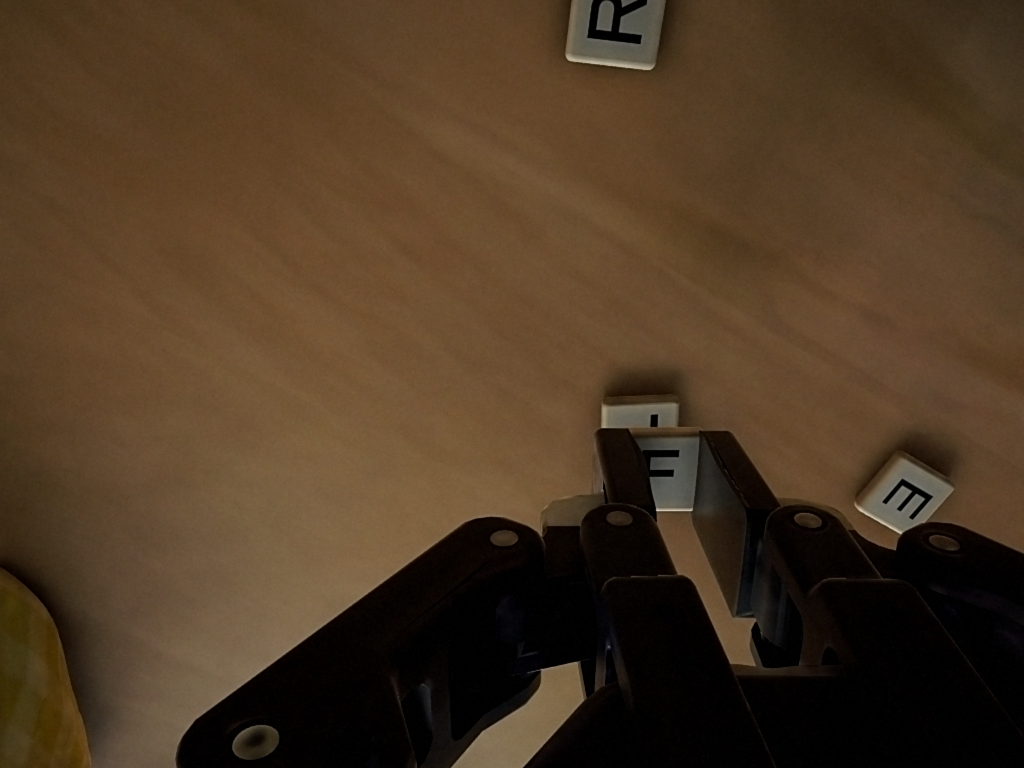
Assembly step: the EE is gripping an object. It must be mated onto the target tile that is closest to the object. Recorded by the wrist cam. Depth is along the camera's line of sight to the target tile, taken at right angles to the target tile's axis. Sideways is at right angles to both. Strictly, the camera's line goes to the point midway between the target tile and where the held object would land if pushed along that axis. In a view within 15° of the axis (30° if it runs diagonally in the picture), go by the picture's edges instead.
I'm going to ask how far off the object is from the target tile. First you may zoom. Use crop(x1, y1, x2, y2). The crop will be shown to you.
crop(550, 300, 800, 550)
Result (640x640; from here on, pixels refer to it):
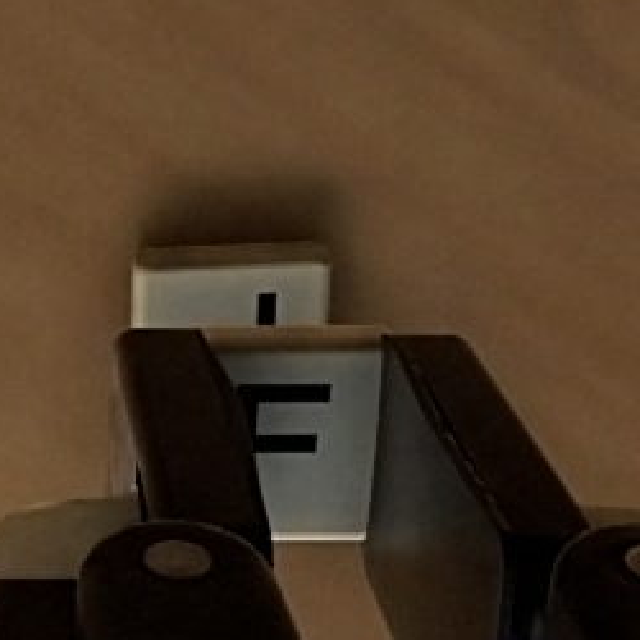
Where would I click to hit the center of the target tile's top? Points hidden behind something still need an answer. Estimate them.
[232, 348]
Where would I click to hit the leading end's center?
[273, 423]
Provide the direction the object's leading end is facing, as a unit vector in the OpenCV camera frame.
[0.00, -0.35, 0.94]
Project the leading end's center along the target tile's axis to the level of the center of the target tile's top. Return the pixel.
[221, 308]
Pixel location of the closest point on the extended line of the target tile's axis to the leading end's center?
[286, 466]
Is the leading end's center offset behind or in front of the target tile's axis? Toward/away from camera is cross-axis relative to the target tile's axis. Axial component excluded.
in front
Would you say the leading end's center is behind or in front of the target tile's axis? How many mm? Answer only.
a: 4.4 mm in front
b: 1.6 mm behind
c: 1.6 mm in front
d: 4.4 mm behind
a
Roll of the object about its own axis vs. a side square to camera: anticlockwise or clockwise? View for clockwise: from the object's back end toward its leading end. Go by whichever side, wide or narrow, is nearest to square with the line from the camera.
clockwise
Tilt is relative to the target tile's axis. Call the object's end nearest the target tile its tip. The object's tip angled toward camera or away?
away
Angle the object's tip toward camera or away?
toward
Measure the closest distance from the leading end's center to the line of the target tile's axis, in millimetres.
4.4 mm
